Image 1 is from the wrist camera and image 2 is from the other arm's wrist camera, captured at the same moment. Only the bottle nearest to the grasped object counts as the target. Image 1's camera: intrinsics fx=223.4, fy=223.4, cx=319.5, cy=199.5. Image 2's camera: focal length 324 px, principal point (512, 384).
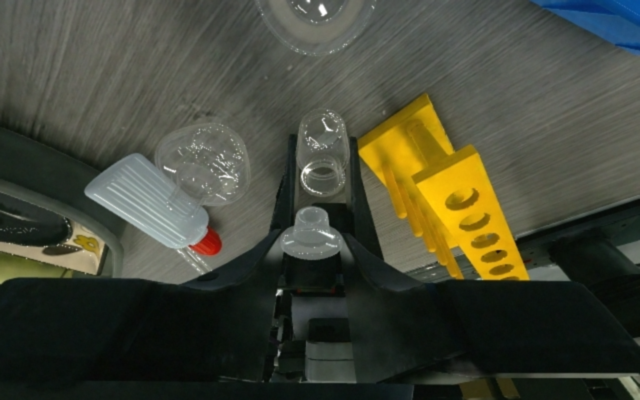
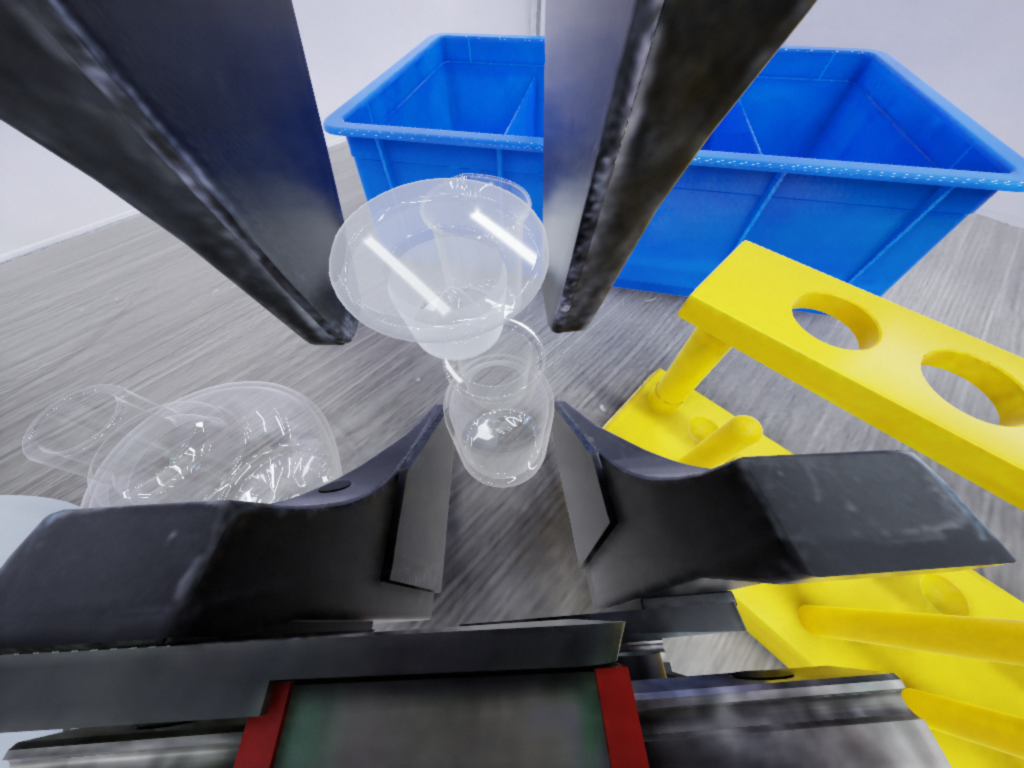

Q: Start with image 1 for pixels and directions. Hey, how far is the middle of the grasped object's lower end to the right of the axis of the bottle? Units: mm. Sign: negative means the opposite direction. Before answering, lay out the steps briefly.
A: Leading end at (312, 216), bottle at (322, 181)
Gap along the axis ≈ 25.7 mm
Pushed straight in, it lands at (313, 190)
Its miss has a component of 9.5 px to the left
Scale that way ≈ 1.35 px/mm
Offset = 9.5 / 1.35 = 7.0 mm
Answer: -7.0

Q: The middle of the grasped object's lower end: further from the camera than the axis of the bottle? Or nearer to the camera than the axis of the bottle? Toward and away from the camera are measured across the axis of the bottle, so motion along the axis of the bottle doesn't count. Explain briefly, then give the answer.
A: Image 1: leading end at (312, 216), bottle at (322, 181)
Image 2: leading end at (458, 321), bottle at (493, 353)
Let g be the gap along the axis, d the offset away from image 1's camera, and s the offset to the right in image 1
s ≈ -7.1 mm
In image 1 it looks 23.6 mm out along the axis: 0.63 g + 0.78 d + 0.03 s = 23.6
In image 2 it looks 8.3 mm out along the axis: 0.61 g - 0.79 d - 0.03 s = 8.3
Solving: g = 25.8 mm, d = 9.7 mm
Answer: further

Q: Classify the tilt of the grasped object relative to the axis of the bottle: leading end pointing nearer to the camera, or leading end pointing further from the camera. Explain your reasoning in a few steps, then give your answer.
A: If it were straight, the grasped object would be seen about 48° from end-on
It's seen about 53° from end-on
Its tail end leans 53 - 48 = 5° further from the camera, so its leading end points nearer to the camera
Answer: nearer
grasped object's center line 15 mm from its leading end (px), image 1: (311, 235)
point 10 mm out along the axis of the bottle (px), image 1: (322, 190)
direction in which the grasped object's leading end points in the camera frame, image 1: [0.00, -0.76, 0.66]
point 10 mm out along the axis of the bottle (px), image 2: (491, 333)
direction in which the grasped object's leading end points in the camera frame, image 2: [0.00, 0.46, 0.89]
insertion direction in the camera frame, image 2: [0.02, 0.53, 0.85]
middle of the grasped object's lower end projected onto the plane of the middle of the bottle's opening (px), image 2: (471, 380)
